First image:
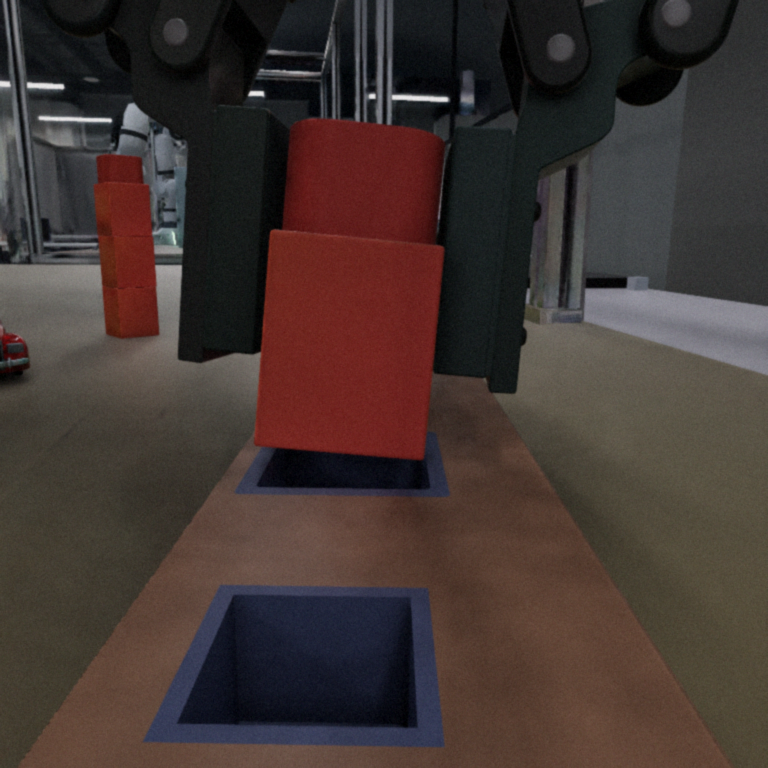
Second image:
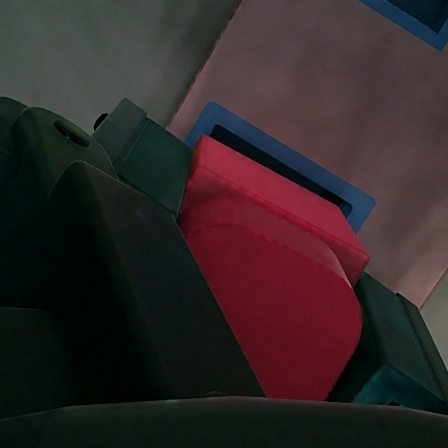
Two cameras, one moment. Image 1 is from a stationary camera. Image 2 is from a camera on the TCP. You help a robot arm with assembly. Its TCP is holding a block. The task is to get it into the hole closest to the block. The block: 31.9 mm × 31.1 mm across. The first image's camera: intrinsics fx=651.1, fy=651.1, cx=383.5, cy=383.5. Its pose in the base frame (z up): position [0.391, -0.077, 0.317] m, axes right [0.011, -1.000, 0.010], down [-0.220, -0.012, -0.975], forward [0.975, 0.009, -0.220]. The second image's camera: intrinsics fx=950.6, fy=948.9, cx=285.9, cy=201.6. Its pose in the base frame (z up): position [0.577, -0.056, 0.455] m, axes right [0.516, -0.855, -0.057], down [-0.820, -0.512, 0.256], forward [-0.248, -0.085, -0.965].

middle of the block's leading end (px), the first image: (342, 437)
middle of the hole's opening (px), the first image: (348, 458)
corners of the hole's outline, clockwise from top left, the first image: (284, 434), (422, 436), (430, 489), (255, 487)
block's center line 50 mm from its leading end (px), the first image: (364, 188)
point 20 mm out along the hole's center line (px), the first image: (348, 364)
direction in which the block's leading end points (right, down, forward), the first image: [-0.09, 0.99, 0.10]
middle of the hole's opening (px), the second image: (243, 232)
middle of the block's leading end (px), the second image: (233, 240)
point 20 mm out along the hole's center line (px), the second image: (232, 263)
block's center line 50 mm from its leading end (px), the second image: (239, 321)
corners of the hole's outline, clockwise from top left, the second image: (215, 122), (354, 206), (270, 336), (135, 257)
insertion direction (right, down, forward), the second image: [0.06, -0.26, 0.96]
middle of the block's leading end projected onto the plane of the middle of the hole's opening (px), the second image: (235, 233)
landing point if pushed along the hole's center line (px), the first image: (342, 460)

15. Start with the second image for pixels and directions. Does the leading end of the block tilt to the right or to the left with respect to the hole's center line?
left

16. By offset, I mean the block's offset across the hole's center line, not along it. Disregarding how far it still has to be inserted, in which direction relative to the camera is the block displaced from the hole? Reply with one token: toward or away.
away

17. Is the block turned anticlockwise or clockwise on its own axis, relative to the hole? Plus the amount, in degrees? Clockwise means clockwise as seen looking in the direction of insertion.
anticlockwise, 2 deg

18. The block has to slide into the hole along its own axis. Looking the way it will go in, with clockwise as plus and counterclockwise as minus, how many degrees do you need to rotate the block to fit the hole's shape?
+2°

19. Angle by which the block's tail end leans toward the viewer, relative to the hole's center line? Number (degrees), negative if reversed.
6

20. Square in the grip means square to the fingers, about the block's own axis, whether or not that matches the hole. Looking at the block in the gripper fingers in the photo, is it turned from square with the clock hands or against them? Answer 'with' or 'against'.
against

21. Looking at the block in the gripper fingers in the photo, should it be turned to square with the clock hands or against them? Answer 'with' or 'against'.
with
